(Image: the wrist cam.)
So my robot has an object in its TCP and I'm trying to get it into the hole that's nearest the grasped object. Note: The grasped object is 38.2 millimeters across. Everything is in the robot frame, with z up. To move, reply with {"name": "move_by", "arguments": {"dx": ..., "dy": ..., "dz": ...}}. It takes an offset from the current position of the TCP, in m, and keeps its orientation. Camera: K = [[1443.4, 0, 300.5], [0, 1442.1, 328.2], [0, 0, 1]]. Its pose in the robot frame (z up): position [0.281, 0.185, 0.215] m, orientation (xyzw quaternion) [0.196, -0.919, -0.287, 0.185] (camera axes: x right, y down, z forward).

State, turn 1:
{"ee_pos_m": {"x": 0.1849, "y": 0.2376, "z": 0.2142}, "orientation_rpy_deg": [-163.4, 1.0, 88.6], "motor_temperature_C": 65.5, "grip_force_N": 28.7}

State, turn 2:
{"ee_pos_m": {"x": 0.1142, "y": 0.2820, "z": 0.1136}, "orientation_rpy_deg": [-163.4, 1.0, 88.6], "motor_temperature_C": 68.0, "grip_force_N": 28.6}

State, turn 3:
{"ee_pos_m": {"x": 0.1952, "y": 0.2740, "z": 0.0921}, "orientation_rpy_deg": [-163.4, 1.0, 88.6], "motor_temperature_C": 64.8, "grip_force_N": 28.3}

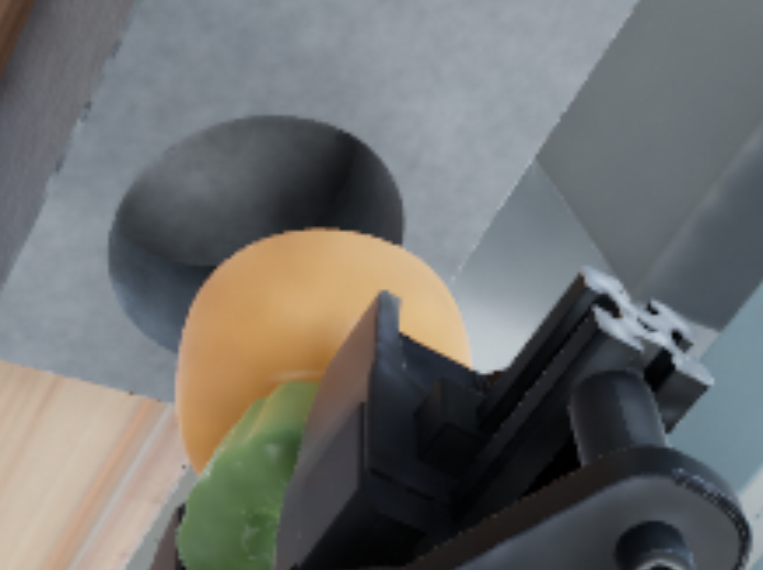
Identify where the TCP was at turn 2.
{"x": 0.1142, "y": 0.2820, "z": 0.1136}
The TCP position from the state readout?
{"x": 0.1952, "y": 0.2740, "z": 0.0921}
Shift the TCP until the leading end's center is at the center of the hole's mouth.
{"name": "move_by", "arguments": {"dx": 0.0046, "dy": 0.0003, "dz": -0.0222}}
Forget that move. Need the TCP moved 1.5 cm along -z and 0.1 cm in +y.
{"name": "move_by", "arguments": {"dx": 0.0000, "dy": 0.0010, "dz": -0.0150}}
